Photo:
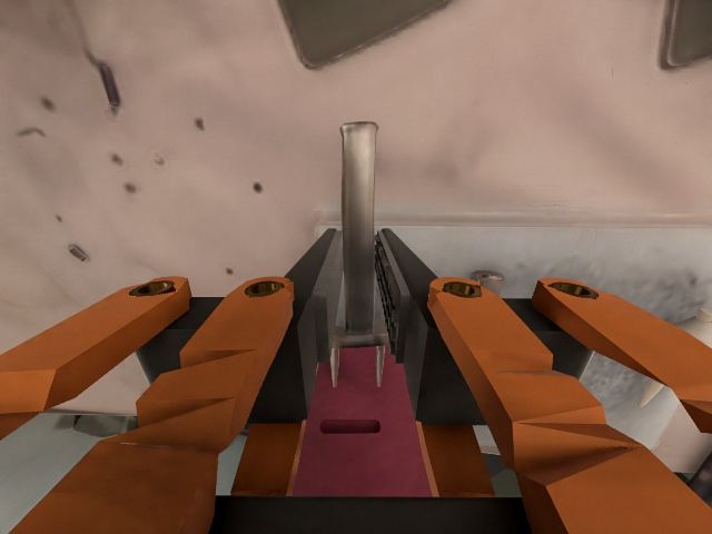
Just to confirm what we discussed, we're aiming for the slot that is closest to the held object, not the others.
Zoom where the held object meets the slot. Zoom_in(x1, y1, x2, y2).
zoom_in(120, 150, 420, 450)
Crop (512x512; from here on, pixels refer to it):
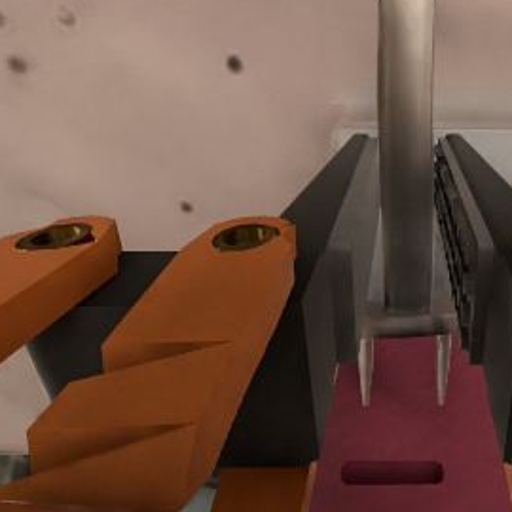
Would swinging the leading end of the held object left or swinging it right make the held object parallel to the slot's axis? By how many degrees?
0.4° left
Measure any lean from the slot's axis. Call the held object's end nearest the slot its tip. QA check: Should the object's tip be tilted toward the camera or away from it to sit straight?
The tip should be tilted 6.8° away from the camera.
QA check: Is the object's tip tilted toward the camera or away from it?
The tip is tilted 6.8° toward the camera.
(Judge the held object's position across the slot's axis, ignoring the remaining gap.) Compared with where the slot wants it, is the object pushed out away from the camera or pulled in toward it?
Pushed out
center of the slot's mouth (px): [392, 472]
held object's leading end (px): [403, 404]
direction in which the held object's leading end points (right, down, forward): [0.00, 0.98, 0.19]
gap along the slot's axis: 10 mm
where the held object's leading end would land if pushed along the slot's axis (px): [403, 427]
